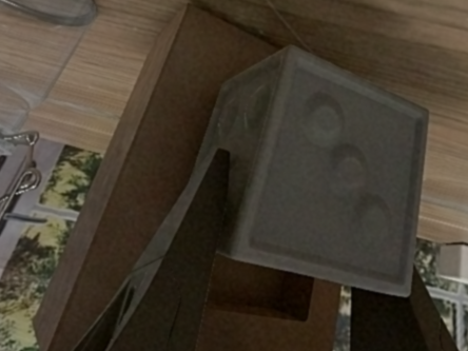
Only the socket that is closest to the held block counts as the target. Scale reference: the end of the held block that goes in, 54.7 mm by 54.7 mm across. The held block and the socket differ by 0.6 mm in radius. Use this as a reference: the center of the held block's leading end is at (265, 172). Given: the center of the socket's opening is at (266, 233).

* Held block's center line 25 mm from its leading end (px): (297, 171)
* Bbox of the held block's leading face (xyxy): [170, 81, 336, 263]
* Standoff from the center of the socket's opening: 14 mm
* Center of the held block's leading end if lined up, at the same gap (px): (284, 236)
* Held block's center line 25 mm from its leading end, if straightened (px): (302, 169)
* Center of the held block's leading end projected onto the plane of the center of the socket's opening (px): (248, 173)
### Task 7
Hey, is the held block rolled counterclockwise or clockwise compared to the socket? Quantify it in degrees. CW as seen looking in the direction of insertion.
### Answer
0°
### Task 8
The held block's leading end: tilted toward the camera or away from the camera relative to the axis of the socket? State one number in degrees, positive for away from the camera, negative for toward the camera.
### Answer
5
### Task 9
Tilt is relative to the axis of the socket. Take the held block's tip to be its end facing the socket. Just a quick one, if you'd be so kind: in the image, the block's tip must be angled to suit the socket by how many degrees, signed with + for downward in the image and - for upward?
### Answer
+2°
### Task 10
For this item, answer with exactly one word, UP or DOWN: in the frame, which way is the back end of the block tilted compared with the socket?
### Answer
DOWN
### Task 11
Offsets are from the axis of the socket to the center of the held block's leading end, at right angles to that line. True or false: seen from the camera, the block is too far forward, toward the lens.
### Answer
True
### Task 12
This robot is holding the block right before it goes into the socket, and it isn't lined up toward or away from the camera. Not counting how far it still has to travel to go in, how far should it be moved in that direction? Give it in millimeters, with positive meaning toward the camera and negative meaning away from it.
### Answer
-10 mm
